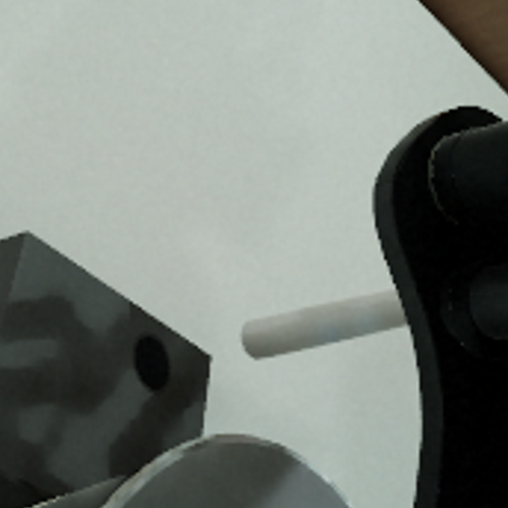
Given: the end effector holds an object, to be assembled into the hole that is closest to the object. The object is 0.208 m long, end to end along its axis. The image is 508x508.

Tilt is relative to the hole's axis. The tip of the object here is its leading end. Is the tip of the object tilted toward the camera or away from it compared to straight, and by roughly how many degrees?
Away from the camera, 15°

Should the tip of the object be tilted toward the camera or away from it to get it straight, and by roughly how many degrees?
Toward the camera, 15°

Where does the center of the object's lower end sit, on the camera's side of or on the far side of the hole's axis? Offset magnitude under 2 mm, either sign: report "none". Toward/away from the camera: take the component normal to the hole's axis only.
far side

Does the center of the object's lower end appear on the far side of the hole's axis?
yes

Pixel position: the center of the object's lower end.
(255, 339)

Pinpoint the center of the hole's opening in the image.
(151, 363)

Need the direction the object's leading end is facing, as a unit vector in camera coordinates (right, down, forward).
[-0.68, 0.31, 0.66]

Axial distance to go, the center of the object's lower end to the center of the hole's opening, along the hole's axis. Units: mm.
21.4 mm

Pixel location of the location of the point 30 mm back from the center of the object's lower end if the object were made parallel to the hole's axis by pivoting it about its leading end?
(391, 307)

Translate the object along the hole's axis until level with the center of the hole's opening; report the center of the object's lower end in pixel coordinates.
(168, 360)
